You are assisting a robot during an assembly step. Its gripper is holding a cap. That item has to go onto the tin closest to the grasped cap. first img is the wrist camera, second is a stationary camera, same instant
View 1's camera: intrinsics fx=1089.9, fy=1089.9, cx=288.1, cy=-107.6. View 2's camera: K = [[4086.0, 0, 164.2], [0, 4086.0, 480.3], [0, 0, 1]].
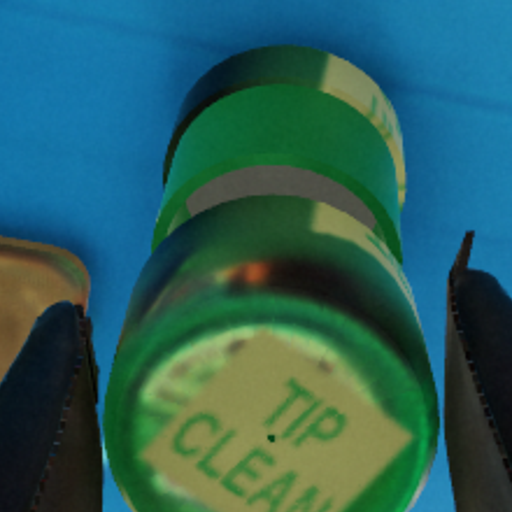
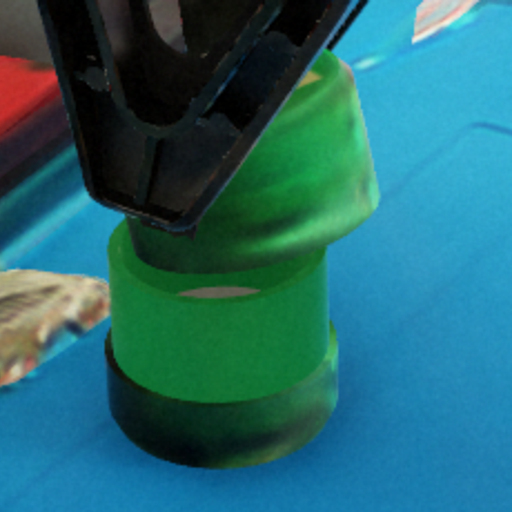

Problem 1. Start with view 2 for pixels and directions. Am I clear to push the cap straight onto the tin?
Not yet. Tilt the cap's back end 10.3 deg to the right and 8.9 deg toward the viewer, pivoting on its leading end. Shift the cap 4.7 mm to the left and 2.2 mm away from the viewer. Then slide it straight on.
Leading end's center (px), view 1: [271, 335]
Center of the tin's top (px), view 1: [275, 261]
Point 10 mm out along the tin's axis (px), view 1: [269, 330]
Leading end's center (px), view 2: [255, 218]
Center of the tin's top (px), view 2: [216, 245]
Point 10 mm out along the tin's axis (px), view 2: [214, 172]
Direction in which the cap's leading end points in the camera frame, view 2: [0.22, 0.88, 0.43]
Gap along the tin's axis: 4.8 mm
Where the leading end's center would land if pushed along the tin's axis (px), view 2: [257, 253]
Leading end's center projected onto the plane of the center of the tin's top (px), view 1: [274, 302]
